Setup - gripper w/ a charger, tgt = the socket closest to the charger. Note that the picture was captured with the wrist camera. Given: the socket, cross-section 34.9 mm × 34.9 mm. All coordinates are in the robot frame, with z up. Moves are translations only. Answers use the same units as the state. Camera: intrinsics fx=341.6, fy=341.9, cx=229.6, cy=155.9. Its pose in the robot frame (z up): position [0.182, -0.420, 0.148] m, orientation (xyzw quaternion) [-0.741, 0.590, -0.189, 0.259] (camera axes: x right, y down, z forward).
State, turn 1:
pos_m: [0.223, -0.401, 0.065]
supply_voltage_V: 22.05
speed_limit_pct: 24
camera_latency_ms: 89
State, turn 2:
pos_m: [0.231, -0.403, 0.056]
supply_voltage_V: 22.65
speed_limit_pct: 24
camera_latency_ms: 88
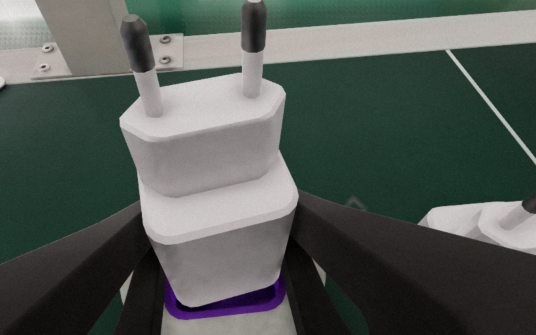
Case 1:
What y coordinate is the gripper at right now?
-0.403 m

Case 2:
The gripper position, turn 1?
[0.223, -0.401, 0.065]

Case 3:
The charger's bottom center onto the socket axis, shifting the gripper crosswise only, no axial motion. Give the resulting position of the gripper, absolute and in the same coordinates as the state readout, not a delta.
[0.231, -0.403, 0.056]
